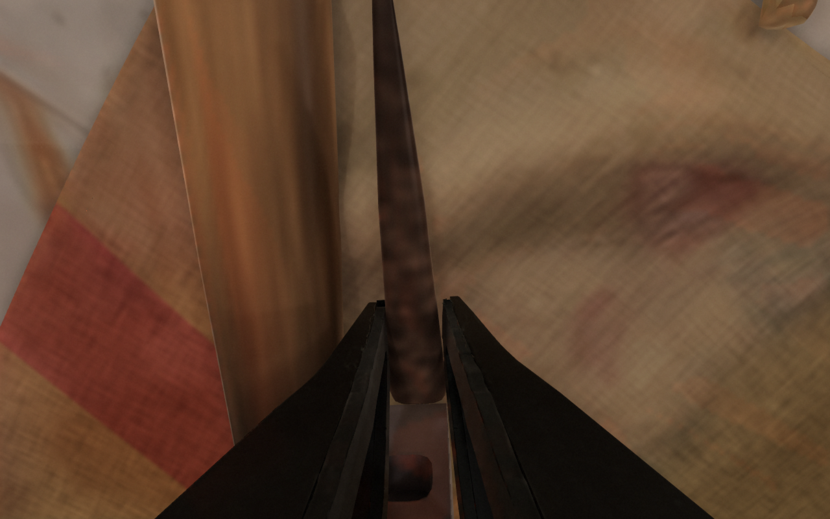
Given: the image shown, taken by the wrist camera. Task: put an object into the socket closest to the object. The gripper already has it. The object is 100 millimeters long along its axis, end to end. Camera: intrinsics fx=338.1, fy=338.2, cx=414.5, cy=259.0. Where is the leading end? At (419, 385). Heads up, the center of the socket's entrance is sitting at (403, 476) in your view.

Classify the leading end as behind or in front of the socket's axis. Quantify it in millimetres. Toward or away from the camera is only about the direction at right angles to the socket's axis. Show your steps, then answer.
Leading end at (419, 385), socket at (403, 476)
Gap along the axis ≈ 33.9 mm
Pushed straight in, it lands at (427, 477)
Its miss has a component of 5.3 px toward the viewer
Scale that way ≈ 2.64 px/mm
Offset = 5.3 / 2.64 = 2.0 mm
Answer: In front, 2.0 mm
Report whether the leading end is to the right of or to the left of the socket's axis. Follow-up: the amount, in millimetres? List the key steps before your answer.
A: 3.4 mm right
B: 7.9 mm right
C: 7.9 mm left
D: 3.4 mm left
Leading end at (419, 385), socket at (403, 476)
Gap along the axis ≈ 33.9 mm
Pushed straight in, it lands at (427, 477)
Its miss has a component of 24.3 px to the right
Scale that way ≈ 3.09 px/mm
Offset = 24.3 / 3.09 = 7.9 mm
Answer: B
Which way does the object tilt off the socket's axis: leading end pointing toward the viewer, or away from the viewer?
Away
